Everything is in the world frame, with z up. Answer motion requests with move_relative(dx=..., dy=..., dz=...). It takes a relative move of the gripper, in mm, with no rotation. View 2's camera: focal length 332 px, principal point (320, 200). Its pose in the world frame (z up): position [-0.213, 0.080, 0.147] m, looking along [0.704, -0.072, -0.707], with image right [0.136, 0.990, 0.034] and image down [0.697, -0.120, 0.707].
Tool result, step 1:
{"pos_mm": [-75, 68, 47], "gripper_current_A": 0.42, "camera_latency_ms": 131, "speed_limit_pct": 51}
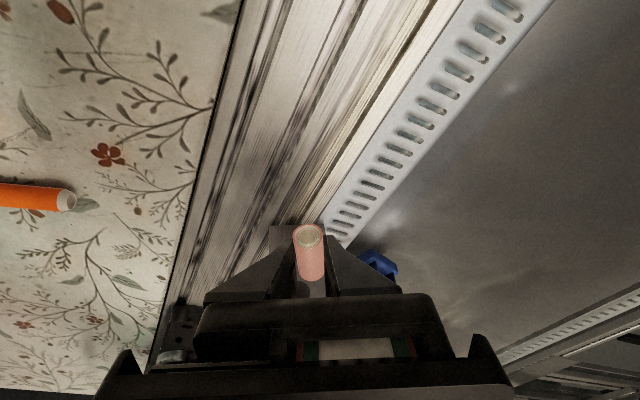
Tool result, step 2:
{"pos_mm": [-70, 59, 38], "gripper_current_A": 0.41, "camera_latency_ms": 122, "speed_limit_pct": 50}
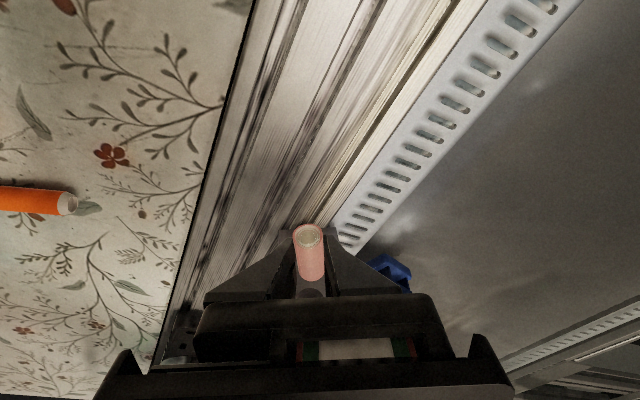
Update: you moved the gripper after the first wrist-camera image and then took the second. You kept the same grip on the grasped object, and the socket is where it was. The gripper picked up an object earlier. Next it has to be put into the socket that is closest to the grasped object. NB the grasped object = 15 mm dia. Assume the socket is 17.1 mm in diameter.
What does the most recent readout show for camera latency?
122 ms
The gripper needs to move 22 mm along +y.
move_relative(dx=0, dy=22, dz=0)
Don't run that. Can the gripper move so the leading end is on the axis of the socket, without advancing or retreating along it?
move_relative(dx=0, dy=1, dz=7)
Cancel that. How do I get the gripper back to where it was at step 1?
move_relative(dx=-5, dy=9, dz=9)
